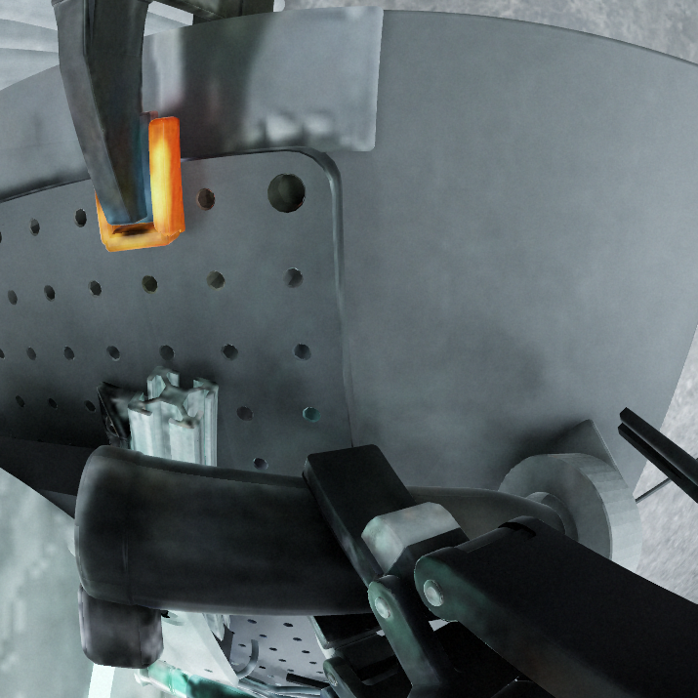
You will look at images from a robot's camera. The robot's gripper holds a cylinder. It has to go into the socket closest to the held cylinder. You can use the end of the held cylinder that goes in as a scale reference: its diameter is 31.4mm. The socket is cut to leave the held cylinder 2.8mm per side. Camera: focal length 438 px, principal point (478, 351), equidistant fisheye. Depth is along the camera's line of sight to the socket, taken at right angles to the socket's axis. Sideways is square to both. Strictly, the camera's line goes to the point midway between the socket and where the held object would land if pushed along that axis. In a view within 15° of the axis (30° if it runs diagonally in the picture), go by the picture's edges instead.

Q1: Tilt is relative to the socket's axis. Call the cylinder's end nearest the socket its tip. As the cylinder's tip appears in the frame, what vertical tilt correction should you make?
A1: Tip tilted up
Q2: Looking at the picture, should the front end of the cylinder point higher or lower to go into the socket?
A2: higher
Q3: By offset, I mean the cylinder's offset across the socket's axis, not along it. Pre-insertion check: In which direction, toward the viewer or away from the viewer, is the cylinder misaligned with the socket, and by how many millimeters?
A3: Toward the viewer, 2.6 mm
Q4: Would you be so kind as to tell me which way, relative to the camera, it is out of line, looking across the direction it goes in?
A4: Toward the camera
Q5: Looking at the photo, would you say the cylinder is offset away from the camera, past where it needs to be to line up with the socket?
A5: No
